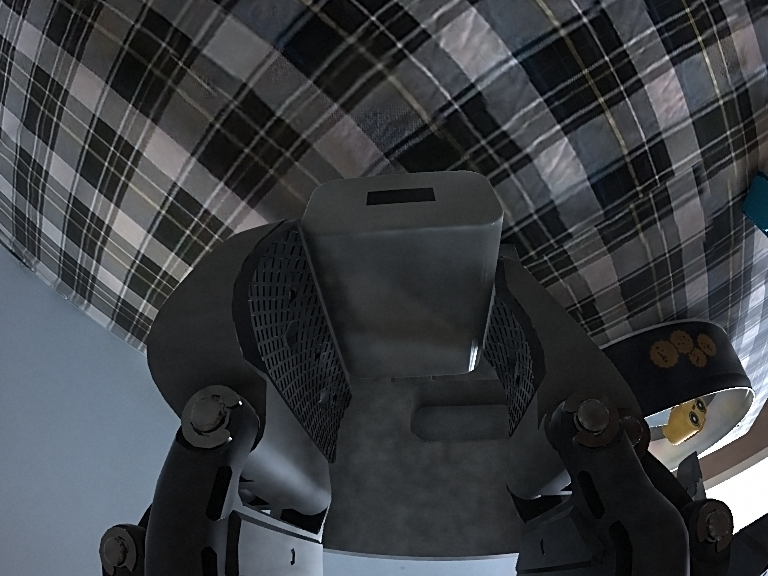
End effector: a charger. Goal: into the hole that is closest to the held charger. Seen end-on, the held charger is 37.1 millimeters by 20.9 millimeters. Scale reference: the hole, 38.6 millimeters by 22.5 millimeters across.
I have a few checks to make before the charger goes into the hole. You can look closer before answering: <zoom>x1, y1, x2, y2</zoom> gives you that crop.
<zoom>220, 60, 610, 450</zoom>
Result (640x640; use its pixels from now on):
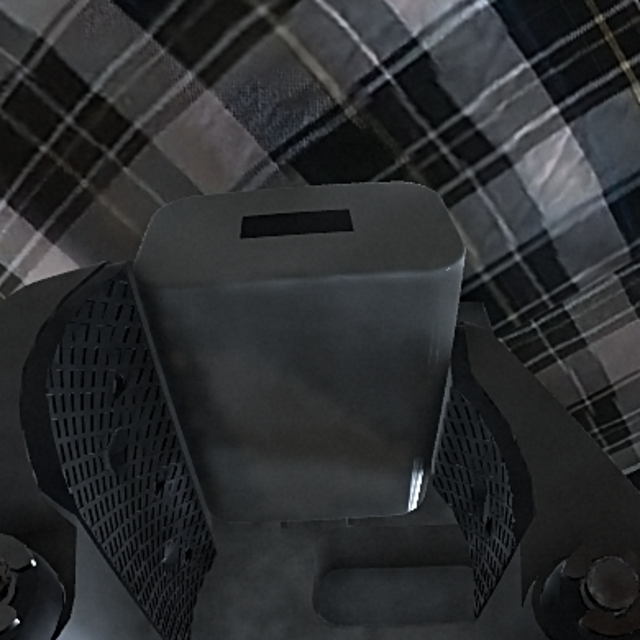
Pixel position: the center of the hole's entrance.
[410, 573]
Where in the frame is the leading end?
[317, 517]
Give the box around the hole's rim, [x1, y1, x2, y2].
[310, 521, 512, 625]
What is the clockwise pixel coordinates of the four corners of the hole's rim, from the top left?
[315, 527], [496, 521], [512, 618], [310, 625]
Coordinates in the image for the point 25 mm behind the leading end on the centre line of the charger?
[312, 437]
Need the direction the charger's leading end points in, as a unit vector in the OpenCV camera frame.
[0.10, 0.71, 0.69]
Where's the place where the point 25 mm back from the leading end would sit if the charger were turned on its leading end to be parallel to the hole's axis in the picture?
[309, 432]
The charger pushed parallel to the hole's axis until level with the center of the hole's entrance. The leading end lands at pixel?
[319, 538]
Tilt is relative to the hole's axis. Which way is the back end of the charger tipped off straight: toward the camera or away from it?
The back end is tipped toward the camera.
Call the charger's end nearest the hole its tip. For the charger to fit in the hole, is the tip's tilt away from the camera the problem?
Yes
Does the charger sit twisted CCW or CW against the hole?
It sits twisted 4° CCW.
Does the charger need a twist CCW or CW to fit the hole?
It needs a 4° twist CW.
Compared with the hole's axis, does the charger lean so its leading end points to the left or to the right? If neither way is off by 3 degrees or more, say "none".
none
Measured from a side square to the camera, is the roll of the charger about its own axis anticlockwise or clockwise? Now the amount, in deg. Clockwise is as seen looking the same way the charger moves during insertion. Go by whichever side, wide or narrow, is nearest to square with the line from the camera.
1 degree clockwise
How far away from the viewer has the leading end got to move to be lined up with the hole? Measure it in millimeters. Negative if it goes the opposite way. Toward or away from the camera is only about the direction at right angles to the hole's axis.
-7.5
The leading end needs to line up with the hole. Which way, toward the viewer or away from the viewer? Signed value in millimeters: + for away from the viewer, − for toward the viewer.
-7.5
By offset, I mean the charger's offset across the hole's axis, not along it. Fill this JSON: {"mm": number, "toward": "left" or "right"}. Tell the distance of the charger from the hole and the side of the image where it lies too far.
{"mm": 18.9, "toward": "left"}
